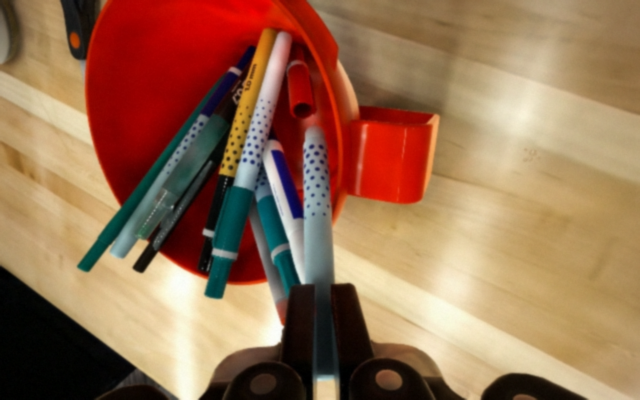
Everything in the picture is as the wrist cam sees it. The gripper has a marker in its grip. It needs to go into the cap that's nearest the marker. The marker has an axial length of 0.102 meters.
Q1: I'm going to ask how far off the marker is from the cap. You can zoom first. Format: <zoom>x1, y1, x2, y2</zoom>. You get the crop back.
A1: <zoom>270, 50, 420, 200</zoom>
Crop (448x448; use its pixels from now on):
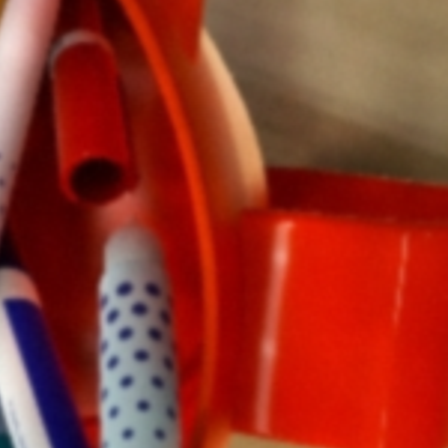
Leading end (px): [133, 213]
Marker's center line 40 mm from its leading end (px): [140, 428]
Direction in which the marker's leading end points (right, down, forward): [-0.03, -0.81, 0.59]
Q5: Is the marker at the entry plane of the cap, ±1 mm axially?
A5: No
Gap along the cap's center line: 15.1 mm
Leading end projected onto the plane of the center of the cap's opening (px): [123, 149]
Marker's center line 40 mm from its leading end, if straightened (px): [165, 428]
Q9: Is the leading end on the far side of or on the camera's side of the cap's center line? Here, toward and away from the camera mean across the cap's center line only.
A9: Camera's side
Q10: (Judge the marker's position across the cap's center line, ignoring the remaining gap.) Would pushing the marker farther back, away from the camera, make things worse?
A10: No
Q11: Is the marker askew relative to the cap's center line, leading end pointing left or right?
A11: Right
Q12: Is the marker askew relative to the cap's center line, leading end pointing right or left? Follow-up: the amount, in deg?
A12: Right, 4°
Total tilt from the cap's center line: 4°
